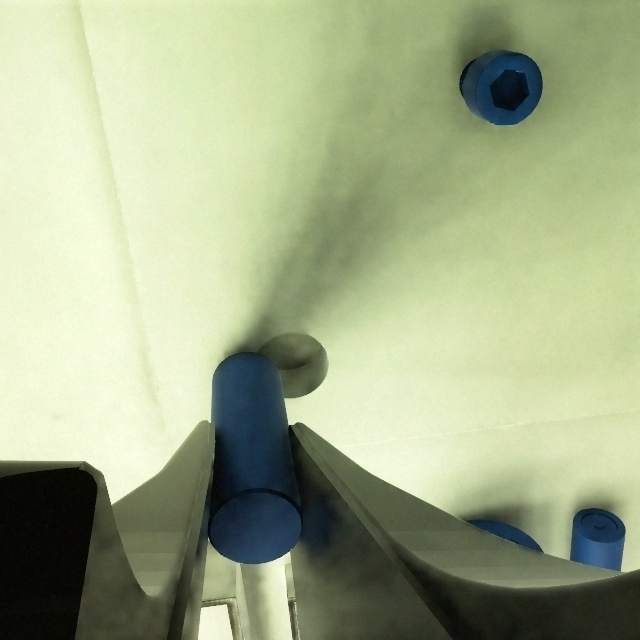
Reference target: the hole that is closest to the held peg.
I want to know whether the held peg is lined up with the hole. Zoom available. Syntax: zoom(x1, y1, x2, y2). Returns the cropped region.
zoom(120, 250, 410, 540)
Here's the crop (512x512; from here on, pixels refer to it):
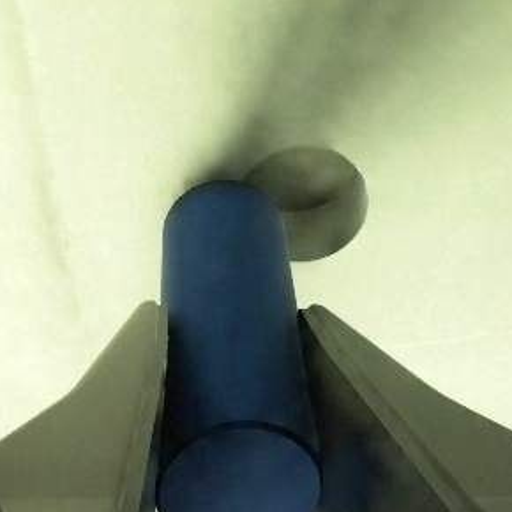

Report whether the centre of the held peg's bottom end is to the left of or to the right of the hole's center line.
left

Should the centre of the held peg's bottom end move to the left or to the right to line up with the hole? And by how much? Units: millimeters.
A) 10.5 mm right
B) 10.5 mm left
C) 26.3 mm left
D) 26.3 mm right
A

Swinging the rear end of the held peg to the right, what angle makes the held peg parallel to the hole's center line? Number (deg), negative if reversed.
-1

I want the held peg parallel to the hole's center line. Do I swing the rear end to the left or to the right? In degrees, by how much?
left, 1°

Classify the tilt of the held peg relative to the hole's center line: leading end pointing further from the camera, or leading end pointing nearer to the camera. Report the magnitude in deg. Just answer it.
further, 1°

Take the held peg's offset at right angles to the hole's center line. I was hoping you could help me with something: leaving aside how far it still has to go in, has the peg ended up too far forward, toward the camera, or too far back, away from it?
back

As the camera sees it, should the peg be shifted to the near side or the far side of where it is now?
the near side

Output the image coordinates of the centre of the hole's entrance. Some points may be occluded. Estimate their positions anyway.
(302, 204)

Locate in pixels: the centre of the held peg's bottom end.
(223, 232)

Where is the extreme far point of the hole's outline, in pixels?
(306, 261)

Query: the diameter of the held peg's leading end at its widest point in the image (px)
122 px

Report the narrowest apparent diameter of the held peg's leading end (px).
106 px

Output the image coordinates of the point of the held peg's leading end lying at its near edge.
(218, 178)

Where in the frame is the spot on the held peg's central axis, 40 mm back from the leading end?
(236, 429)

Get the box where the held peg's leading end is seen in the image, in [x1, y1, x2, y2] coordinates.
[162, 178, 283, 284]

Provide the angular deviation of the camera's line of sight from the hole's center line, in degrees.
29°

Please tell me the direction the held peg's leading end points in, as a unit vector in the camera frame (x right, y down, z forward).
[-0.13, -0.40, 0.91]

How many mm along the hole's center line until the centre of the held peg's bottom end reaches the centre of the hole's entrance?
1.7 mm

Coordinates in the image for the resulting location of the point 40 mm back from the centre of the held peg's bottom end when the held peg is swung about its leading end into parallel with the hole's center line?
(228, 436)
